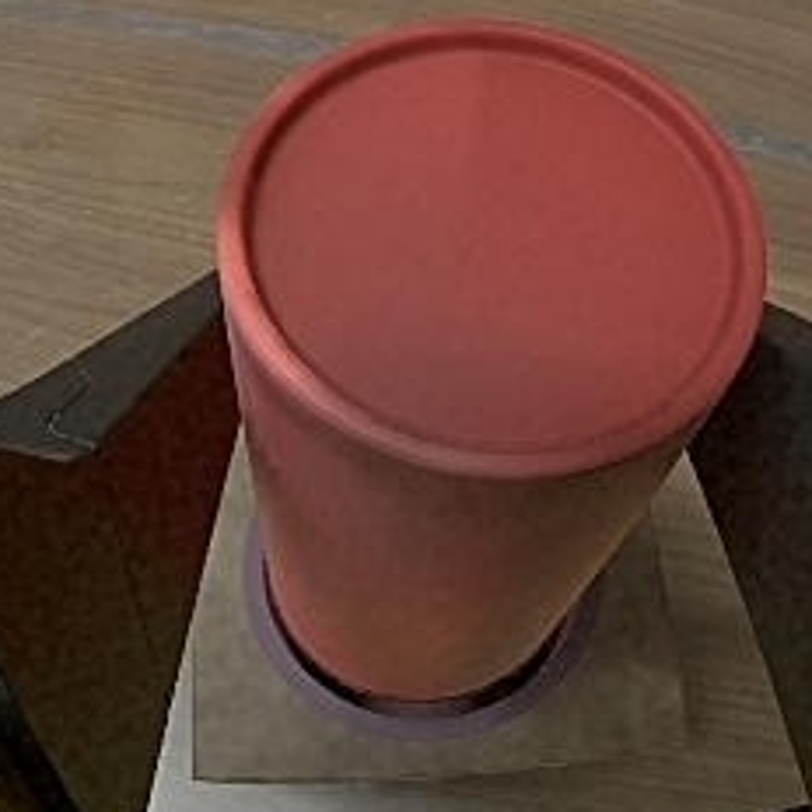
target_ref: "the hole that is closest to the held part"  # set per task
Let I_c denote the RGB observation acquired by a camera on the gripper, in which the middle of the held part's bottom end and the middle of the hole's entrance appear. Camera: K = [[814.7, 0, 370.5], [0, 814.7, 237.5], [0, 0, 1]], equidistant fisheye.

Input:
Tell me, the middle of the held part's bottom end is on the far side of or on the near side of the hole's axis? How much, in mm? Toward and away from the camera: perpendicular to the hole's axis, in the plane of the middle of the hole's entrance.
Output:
far side, 0.5 mm
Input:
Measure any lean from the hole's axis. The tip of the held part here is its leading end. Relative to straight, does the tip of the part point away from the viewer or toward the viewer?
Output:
away
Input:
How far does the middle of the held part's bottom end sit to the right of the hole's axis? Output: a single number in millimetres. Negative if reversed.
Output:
-0.7
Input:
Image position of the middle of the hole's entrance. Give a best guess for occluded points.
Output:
(423, 562)
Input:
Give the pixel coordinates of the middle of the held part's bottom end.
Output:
(421, 551)
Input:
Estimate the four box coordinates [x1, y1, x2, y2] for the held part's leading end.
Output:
[266, 410, 573, 702]
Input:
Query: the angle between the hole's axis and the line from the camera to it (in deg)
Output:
16°
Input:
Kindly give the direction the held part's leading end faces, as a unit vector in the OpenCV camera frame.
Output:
[0.00, 0.57, 0.82]
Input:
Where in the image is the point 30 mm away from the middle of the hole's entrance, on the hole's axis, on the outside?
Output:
(425, 524)
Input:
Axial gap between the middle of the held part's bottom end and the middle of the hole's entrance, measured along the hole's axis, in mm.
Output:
Hard to tell from this far: probably 0 to 19 mm. A closer look would settle it.
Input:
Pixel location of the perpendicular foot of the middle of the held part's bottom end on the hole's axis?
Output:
(424, 553)
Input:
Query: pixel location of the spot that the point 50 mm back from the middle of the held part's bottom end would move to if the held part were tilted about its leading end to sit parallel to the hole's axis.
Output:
(424, 474)
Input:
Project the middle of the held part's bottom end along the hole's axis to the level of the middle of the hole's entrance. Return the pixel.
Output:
(421, 559)
